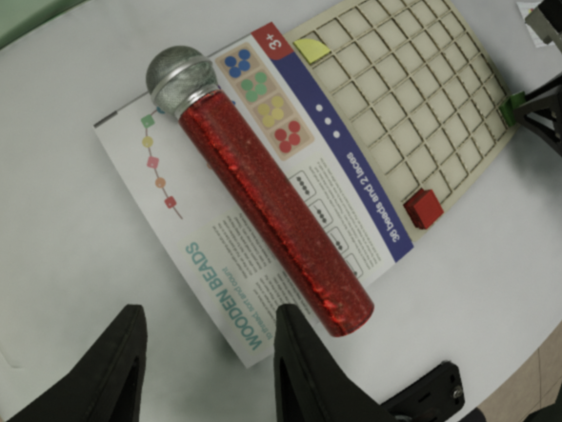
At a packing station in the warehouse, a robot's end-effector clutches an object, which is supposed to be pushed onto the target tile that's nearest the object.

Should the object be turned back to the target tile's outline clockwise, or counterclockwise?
counterclockwise
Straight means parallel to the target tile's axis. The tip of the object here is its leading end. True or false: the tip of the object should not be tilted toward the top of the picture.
True
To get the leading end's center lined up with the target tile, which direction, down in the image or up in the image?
down
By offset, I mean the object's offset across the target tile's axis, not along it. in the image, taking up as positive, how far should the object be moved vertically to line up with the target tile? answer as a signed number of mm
-3.2 mm
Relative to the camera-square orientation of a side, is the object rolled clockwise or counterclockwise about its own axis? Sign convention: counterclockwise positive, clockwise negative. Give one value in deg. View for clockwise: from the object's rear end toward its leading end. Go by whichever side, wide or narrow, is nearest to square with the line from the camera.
8
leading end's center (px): [518, 105]
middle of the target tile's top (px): [513, 110]
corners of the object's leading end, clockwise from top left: [509, 95], [520, 91], [526, 113], [515, 119]
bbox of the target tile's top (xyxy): [503, 94, 522, 125]
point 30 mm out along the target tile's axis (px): [531, 103]
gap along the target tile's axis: 9.7 mm
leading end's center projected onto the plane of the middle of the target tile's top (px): [512, 107]
